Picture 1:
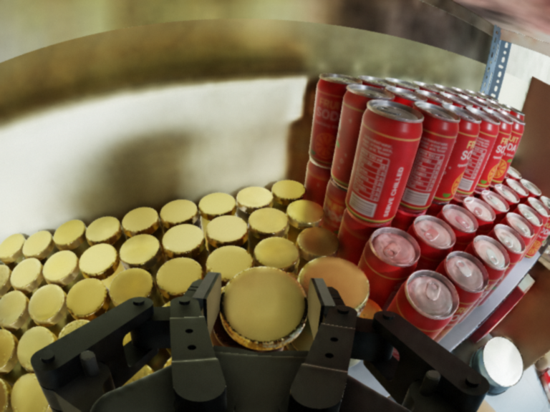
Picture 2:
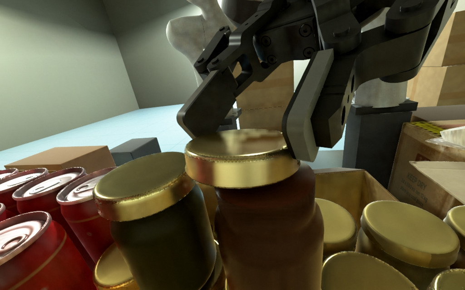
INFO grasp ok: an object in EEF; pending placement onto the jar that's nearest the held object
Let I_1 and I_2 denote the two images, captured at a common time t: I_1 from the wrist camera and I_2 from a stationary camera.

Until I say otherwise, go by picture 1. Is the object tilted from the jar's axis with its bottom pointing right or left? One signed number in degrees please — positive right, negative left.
0
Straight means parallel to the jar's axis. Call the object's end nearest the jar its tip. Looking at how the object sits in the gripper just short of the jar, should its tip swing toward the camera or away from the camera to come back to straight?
Its tip should swing 7° toward the camera.
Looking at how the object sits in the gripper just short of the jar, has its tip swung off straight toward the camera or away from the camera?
Its tip has swung 7° away from the camera.
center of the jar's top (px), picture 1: (246, 313)
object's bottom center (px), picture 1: (263, 309)
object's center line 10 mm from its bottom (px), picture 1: (264, 302)
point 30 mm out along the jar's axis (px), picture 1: (245, 284)
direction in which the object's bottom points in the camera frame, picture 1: [-0.06, 0.71, 0.70]
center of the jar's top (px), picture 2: (261, 174)
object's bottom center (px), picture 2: (241, 161)
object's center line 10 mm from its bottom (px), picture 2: (240, 140)
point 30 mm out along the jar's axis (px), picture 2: (255, 106)
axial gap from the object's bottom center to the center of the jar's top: 4.6 mm
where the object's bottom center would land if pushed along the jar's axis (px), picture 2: (242, 169)
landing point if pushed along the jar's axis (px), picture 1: (263, 313)
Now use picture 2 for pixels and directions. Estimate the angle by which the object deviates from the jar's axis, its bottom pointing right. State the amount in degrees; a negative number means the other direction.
-4
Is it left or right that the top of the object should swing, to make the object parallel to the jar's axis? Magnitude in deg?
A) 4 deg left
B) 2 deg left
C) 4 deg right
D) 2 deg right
A
